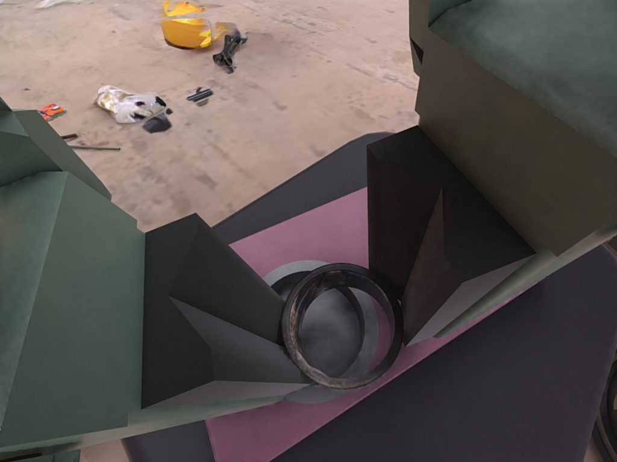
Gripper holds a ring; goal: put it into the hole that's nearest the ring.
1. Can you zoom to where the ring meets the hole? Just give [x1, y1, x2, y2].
[170, 102, 530, 462]
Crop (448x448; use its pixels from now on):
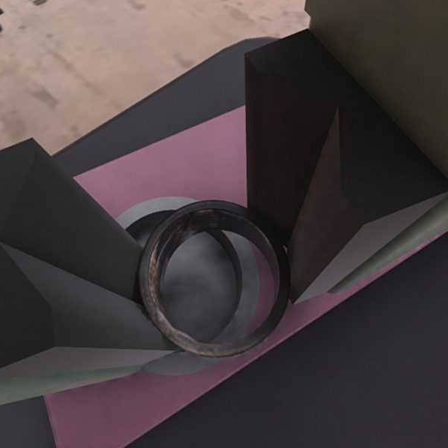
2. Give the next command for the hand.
Tilt the ring's top 11.2° right and 3.1° up in the image, pivoting on its lower end. Move the ring 10.1 mm left and 3.2 mm up in the image. Then guide it straight in.
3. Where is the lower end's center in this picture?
(217, 283)
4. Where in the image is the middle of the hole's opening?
(172, 273)
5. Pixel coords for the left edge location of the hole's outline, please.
(103, 273)
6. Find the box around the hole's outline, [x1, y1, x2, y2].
[103, 209, 242, 352]
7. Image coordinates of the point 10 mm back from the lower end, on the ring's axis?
(213, 274)
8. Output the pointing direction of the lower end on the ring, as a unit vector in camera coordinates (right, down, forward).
[0.20, 0.50, 0.85]
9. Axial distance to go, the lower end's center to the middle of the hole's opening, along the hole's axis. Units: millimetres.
Can't tell exactly from nearly end-on: about 0 to 7 mm. A look from the side would help.
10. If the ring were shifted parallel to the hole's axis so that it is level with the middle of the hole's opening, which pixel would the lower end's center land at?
(215, 286)
